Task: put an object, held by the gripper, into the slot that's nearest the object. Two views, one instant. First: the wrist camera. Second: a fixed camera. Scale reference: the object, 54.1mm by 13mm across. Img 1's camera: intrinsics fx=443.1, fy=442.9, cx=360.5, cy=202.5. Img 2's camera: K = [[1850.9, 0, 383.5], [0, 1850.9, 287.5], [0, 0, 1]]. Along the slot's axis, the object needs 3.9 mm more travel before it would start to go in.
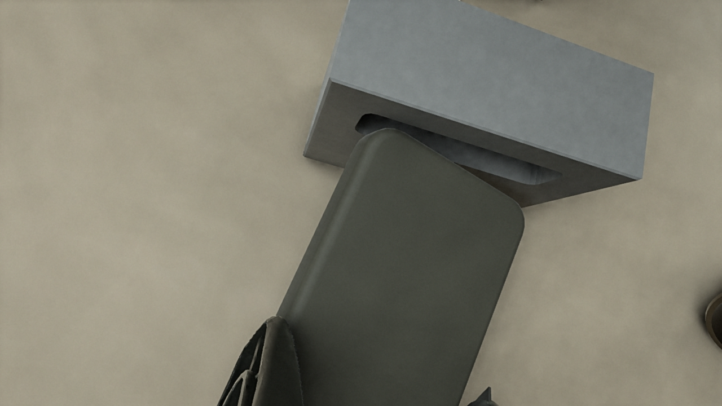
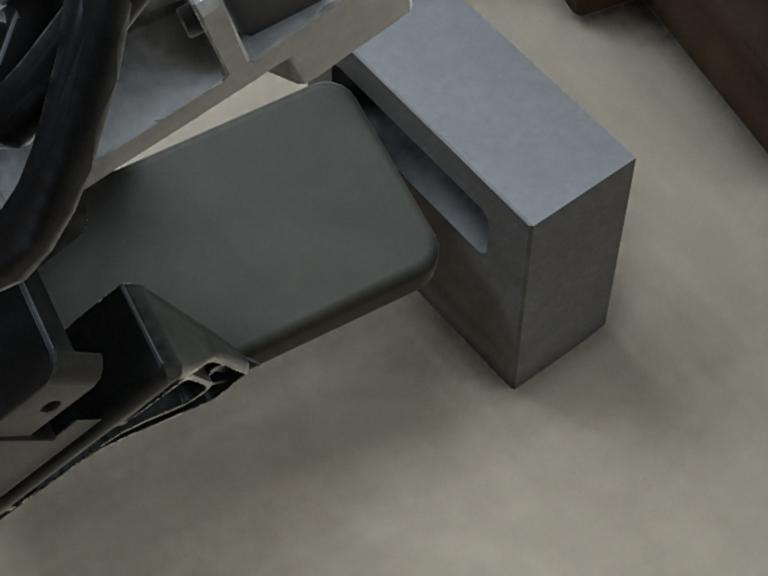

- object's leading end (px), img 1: (451, 167)
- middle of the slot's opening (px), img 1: (457, 152)
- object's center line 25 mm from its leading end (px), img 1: (417, 249)
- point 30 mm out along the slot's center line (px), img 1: (436, 258)
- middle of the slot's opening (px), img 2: (407, 157)
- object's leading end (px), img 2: (394, 172)
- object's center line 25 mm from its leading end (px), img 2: (298, 216)
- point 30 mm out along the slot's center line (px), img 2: (303, 223)
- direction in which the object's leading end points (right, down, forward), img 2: [0.88, -0.41, 0.22]
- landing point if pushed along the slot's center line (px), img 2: (407, 164)
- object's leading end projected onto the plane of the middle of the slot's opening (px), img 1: (454, 154)

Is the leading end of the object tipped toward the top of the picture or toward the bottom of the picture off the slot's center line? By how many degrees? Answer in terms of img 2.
7 deg down

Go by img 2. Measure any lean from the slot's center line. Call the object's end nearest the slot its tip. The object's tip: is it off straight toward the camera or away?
Toward, by 8°.

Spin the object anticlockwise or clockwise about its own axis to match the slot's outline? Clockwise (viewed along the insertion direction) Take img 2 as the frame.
anticlockwise

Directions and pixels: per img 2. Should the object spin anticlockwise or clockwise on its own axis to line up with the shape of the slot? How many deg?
11 deg anticlockwise
